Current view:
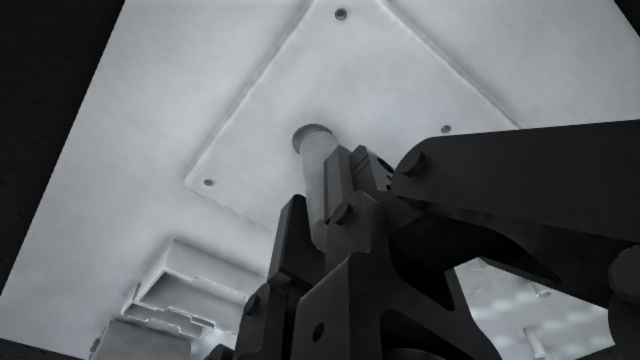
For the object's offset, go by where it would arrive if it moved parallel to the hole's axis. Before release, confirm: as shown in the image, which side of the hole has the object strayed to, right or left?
Right
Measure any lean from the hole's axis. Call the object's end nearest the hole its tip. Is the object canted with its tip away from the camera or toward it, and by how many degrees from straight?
Tip away from the camera, 8°
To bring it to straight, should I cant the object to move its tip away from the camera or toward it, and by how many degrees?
Tip toward the camera, 8°
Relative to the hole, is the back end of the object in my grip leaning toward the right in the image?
Yes
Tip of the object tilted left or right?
Left
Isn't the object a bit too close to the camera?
Yes
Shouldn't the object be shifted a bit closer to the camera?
No
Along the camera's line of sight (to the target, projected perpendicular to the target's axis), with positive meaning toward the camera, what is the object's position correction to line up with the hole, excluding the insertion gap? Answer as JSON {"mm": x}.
{"mm": -2.2}
